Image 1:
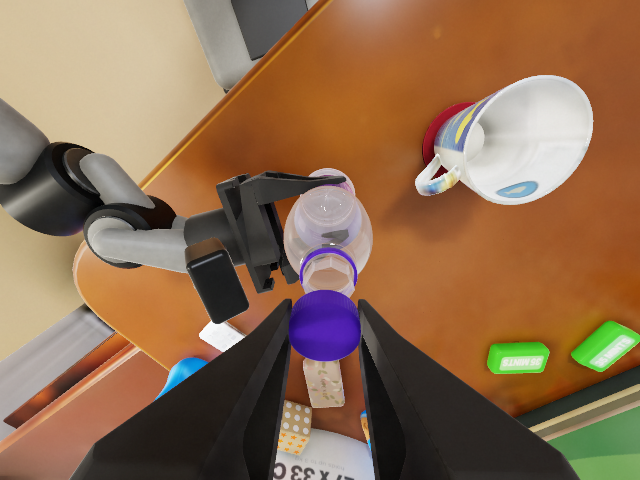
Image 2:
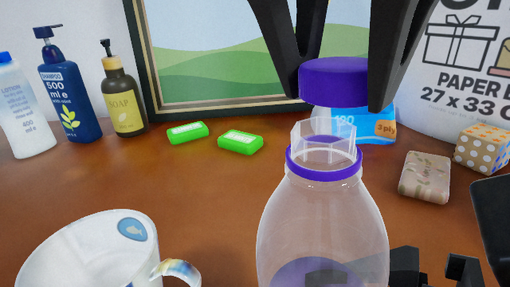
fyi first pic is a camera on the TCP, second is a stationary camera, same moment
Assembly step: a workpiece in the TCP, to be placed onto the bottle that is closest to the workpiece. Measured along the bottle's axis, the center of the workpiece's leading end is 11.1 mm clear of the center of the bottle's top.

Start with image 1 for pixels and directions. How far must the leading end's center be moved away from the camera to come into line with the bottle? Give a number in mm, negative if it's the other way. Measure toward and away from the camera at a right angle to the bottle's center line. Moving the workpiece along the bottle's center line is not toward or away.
-8.0
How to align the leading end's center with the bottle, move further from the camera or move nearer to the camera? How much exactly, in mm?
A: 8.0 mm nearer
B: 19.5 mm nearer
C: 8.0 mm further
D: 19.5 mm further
A
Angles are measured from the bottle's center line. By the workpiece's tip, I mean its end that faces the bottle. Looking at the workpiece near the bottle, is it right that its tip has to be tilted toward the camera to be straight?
No
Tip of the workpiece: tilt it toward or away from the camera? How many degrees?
Away, 2.6°
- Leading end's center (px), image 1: (324, 317)
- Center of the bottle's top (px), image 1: (328, 287)
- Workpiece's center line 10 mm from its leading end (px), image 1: (324, 334)
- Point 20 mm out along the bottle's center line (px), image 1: (328, 315)
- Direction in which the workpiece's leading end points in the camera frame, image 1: [0.02, -0.42, 0.91]
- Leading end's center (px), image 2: (338, 94)
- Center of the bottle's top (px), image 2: (323, 129)
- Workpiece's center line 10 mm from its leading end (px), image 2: (340, 67)
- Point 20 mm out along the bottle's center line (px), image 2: (325, 76)
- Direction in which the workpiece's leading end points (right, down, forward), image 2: [0.06, 0.89, 0.44]
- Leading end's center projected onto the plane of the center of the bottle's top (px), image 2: (337, 122)
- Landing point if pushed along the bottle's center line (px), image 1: (324, 302)
